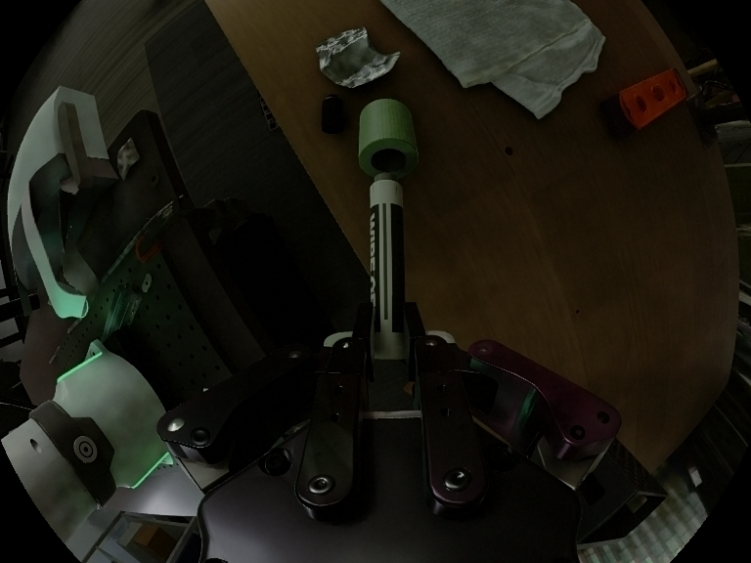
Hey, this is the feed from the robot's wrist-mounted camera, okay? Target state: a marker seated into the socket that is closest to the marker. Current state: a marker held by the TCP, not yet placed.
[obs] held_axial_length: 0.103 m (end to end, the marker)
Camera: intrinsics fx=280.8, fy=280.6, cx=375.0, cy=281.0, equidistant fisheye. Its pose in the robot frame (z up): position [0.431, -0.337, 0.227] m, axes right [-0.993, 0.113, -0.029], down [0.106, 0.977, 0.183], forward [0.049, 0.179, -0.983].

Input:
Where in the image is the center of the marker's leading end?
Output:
(385, 172)

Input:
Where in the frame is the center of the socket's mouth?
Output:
(388, 160)

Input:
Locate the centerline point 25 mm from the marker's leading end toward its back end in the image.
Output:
(386, 211)

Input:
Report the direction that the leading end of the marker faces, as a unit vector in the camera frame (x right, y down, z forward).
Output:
[0.00, -0.99, 0.15]

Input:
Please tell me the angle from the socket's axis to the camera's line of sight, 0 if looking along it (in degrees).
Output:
44°

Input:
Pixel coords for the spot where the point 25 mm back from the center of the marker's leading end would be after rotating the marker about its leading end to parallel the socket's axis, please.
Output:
(387, 206)

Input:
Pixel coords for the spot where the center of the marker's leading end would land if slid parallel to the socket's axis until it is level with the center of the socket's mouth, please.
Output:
(385, 165)

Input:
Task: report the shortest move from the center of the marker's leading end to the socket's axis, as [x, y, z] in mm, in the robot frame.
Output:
[-2.1, -1.7, 3.1]

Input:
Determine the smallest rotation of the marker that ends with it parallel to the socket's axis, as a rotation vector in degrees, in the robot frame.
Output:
[13, -2, 1]

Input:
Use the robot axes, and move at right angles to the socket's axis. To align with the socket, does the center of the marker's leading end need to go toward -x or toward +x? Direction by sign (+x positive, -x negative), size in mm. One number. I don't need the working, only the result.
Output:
-2.1

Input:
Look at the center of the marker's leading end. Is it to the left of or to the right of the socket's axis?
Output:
left

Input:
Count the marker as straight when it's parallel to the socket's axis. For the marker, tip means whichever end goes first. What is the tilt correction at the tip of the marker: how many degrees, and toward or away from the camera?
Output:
13° away from the camera

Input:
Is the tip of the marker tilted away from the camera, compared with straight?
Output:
No

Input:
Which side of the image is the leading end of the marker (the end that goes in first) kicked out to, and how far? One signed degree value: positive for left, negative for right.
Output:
-2°

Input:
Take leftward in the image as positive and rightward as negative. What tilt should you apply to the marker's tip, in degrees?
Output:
2°

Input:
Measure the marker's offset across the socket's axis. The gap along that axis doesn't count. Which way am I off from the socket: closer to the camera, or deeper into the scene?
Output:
Deeper into the scene.

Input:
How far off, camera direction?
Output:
3.6 mm too far from the camera.

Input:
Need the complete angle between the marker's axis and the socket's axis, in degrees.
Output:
13°
